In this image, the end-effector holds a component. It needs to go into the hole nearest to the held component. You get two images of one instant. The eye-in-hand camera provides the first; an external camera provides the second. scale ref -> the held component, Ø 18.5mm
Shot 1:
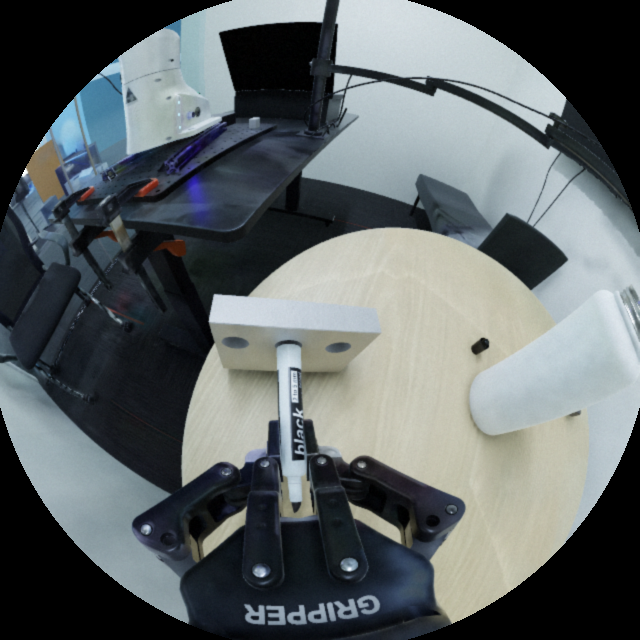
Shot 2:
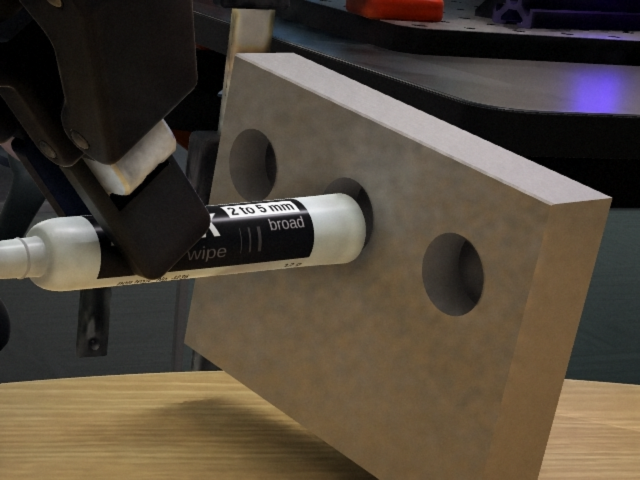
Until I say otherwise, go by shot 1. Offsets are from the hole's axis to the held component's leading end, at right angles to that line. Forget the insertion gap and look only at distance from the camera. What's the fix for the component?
Move it toward the camera.

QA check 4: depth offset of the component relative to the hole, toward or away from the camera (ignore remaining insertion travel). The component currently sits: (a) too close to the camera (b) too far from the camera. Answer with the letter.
b

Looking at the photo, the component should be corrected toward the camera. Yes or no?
Yes
